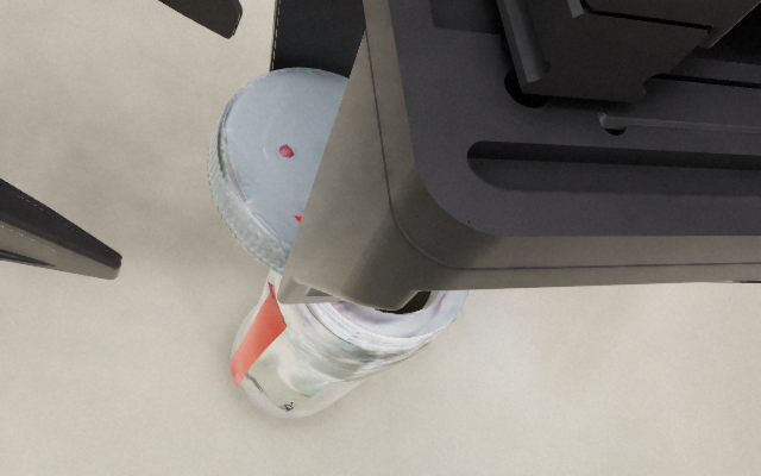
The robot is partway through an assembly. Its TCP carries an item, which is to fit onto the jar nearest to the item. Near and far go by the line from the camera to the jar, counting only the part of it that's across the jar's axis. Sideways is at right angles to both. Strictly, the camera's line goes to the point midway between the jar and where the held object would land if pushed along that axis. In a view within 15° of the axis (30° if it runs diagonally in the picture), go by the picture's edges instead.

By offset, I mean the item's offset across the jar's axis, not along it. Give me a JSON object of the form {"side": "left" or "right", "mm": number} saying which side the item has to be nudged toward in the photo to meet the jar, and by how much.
{"side": "right", "mm": 22.9}
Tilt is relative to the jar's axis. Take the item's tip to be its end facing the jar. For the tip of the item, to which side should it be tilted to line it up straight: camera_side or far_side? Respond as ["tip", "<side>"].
["tip", "far_side"]
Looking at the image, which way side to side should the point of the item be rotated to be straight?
Right
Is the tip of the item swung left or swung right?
It's swung left.
